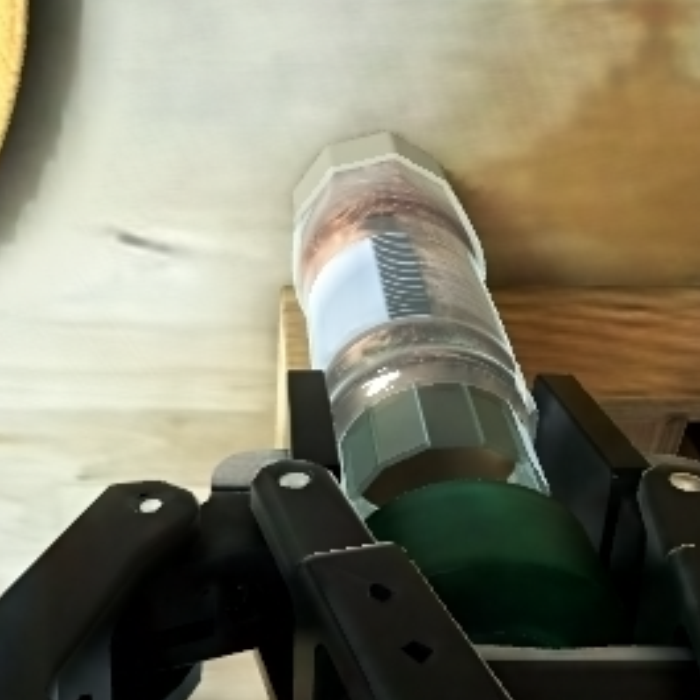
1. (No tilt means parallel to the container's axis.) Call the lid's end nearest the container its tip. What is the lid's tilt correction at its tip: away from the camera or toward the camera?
The tip needs 4.8° toward the camera.

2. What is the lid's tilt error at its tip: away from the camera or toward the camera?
The tip is off by 4.8° away from the camera.

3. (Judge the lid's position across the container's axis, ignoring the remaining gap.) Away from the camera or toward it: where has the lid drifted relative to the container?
Toward it
